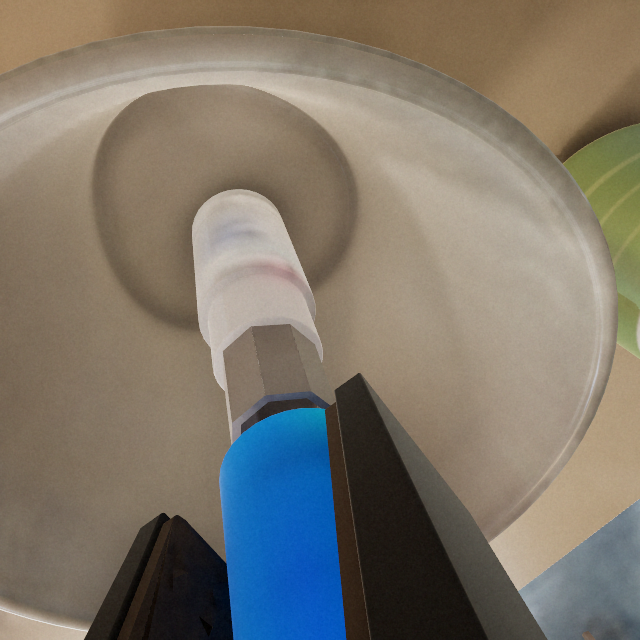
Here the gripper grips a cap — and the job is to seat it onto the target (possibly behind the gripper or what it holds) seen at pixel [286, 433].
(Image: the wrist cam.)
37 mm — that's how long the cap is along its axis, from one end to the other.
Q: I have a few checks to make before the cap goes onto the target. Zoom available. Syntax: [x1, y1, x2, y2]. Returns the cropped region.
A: [140, 280, 500, 640]
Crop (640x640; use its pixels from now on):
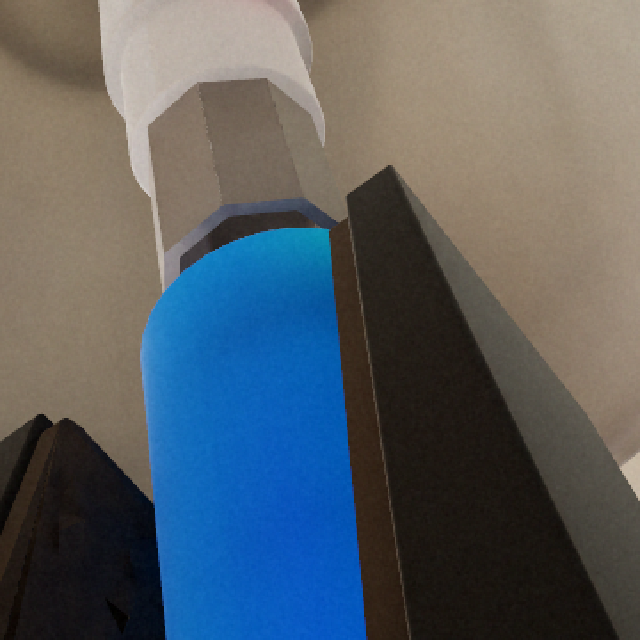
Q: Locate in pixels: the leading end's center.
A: [281, 336]
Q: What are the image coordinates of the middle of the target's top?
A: [260, 273]
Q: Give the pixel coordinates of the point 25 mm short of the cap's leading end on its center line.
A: [353, 609]
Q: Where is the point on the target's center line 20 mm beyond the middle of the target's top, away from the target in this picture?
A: [304, 459]
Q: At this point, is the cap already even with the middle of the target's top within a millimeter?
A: no
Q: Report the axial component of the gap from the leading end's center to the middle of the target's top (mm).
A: 7.9 mm
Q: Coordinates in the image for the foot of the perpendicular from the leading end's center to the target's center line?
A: [275, 338]
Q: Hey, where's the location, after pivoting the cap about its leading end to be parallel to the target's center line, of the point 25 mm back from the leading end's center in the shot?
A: [352, 625]
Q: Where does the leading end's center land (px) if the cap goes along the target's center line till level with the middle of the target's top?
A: [265, 271]
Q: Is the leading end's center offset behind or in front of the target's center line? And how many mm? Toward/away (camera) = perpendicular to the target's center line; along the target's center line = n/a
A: in front, 0.1 mm
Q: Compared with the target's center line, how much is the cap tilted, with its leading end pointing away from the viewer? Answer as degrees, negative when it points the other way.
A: 4
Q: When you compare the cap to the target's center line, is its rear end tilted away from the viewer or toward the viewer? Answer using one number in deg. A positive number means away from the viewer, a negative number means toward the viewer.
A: -4
